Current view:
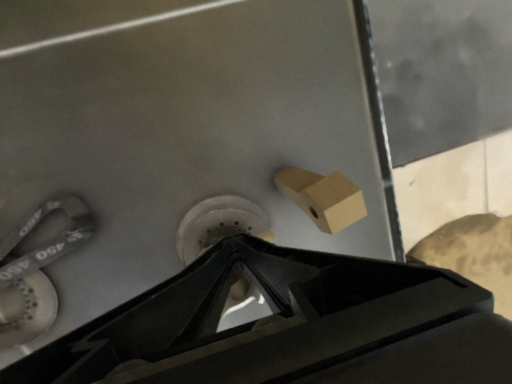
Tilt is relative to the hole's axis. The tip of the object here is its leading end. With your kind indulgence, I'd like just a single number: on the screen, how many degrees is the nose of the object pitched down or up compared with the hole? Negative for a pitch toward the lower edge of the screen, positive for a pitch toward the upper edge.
-11°
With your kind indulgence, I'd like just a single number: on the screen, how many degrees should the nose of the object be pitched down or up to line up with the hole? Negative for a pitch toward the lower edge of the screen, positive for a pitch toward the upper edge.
+11°
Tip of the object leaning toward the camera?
No
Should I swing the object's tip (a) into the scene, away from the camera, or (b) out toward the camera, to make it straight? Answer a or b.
b
